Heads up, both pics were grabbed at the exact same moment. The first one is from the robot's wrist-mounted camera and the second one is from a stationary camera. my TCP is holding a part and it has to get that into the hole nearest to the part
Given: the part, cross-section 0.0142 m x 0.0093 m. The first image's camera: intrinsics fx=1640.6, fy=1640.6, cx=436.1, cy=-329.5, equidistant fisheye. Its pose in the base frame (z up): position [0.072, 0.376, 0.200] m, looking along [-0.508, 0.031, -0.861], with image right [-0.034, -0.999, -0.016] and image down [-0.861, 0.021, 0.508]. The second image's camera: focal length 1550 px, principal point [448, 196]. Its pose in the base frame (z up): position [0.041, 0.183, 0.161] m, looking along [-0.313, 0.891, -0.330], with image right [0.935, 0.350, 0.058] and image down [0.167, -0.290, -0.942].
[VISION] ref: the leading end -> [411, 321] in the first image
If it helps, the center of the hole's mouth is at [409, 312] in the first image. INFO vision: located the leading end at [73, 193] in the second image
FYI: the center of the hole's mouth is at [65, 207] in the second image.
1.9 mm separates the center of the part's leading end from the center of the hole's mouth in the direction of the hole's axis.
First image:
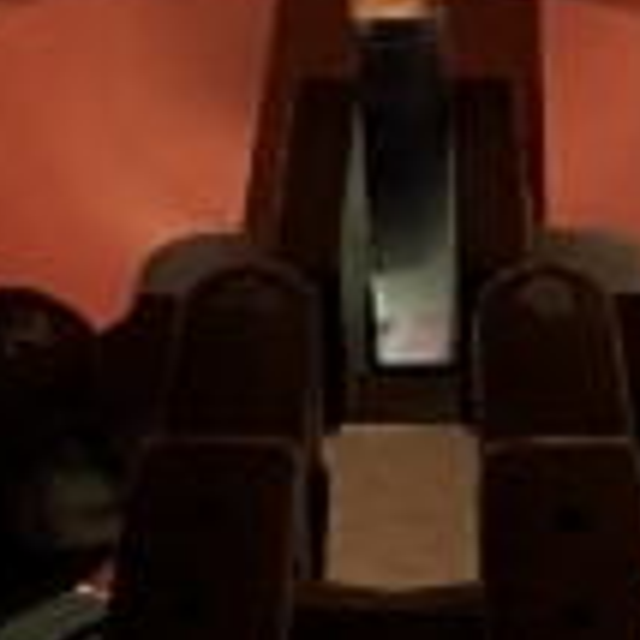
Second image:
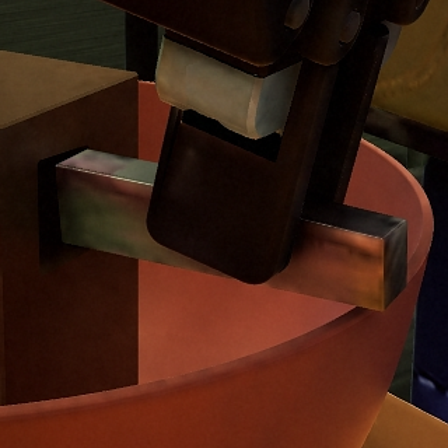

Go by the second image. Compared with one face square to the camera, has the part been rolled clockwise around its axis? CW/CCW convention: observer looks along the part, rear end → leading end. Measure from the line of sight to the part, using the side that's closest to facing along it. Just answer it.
No
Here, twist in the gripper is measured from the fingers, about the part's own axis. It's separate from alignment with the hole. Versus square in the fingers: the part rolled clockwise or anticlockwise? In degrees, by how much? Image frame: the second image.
5° anticlockwise
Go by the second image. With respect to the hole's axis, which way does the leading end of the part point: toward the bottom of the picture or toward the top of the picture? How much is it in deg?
1° up
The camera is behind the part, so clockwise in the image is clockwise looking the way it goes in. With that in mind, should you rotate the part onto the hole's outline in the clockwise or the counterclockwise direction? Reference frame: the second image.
Rotate it in the clockwise direction.
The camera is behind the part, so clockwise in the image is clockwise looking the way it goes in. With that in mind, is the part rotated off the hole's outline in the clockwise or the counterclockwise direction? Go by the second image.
It's rotated off in the counterclockwise direction.
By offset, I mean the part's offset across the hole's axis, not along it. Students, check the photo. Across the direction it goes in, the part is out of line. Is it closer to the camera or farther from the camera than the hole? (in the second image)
Closer
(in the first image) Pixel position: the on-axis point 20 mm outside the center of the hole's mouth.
[401, 212]
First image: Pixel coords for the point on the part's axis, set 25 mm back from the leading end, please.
[405, 189]
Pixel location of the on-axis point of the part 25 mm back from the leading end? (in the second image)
[208, 222]
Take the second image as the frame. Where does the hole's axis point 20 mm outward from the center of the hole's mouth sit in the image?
[172, 228]
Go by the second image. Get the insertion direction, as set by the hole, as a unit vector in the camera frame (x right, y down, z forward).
[-0.93, -0.17, 0.31]
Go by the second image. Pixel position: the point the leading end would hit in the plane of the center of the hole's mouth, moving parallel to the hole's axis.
[63, 191]
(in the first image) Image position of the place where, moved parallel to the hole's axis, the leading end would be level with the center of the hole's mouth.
[412, 330]
